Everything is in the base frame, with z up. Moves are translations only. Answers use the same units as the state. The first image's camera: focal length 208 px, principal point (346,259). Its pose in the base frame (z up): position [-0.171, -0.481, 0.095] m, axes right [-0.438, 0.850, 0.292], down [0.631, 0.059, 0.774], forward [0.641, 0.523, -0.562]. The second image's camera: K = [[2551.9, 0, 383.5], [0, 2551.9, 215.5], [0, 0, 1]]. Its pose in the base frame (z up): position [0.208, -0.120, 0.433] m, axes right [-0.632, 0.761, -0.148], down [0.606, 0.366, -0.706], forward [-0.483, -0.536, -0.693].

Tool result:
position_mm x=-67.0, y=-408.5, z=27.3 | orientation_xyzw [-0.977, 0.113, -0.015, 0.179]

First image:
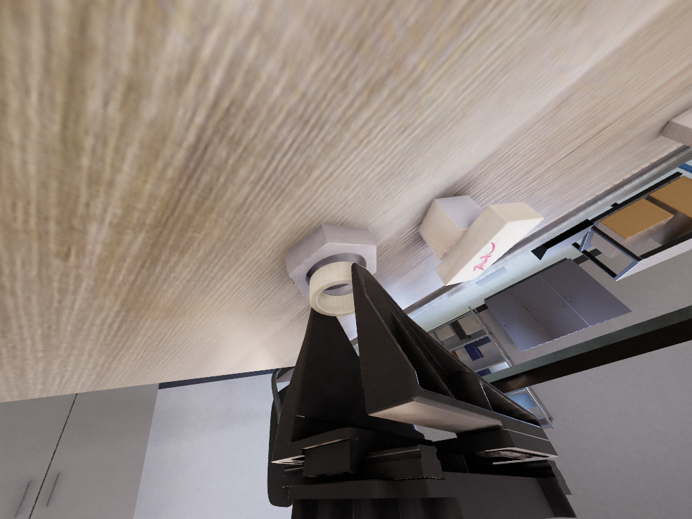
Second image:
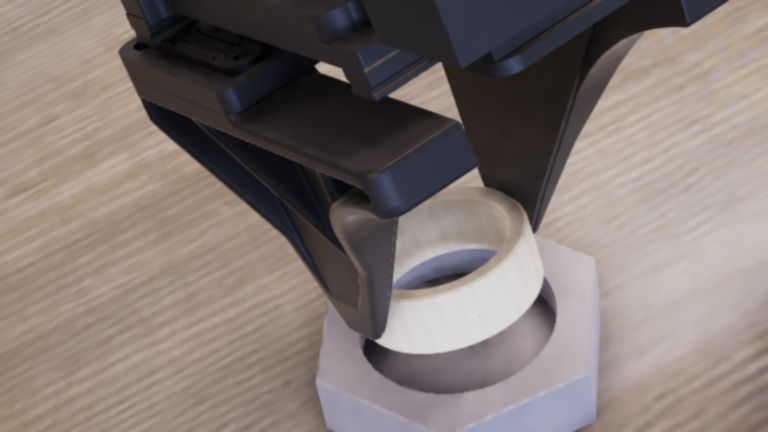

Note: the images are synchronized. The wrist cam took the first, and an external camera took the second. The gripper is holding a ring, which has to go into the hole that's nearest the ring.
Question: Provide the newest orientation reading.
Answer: [-0.977, 0.113, -0.015, 0.179]

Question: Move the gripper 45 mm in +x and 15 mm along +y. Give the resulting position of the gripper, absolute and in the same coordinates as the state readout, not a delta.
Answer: x=-22.0, y=-393.5, z=27.3
